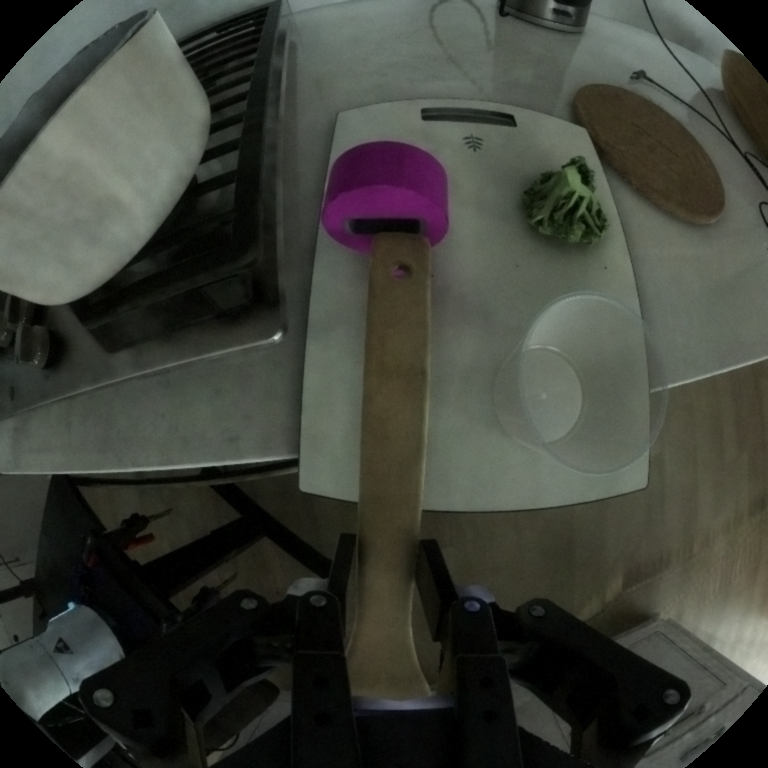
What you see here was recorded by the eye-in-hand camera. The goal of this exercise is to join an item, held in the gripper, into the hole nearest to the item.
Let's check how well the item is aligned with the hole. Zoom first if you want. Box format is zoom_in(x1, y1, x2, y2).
zoom_in(260, 180, 540, 460)
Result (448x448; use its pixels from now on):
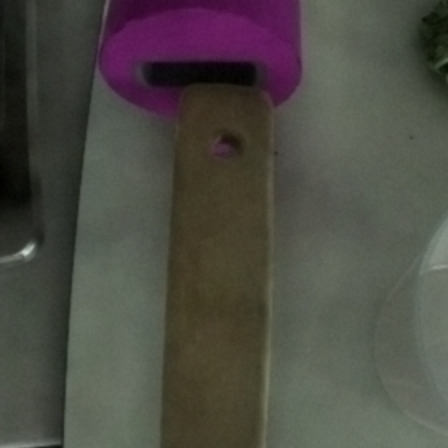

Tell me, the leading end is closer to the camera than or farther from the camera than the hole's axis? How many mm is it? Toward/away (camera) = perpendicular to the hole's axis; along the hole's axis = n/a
Farther, 3 mm

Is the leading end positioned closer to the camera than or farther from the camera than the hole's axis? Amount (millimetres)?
Farther, 3 mm

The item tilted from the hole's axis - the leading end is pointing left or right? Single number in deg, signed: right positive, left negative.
-1

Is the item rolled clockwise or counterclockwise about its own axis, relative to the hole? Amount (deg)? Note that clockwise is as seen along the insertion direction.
Clockwise, 7°

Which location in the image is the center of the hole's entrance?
(199, 74)

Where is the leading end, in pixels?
(226, 87)

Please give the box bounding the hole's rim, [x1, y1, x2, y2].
[138, 63, 257, 87]

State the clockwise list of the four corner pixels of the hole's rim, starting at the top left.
(138, 63), (257, 63), (257, 87), (146, 86)

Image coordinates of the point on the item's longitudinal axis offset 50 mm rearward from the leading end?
(219, 258)

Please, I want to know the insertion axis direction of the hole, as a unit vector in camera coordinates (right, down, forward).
[0.07, -0.99, 0.12]

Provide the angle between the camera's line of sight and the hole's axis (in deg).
56°

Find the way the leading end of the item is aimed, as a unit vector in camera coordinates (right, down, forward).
[0.05, -0.99, 0.13]

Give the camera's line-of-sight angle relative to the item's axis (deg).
57°

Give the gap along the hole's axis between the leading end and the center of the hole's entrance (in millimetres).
2 mm

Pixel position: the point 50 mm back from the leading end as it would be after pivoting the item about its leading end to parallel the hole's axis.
(216, 258)

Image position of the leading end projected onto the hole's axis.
(198, 79)
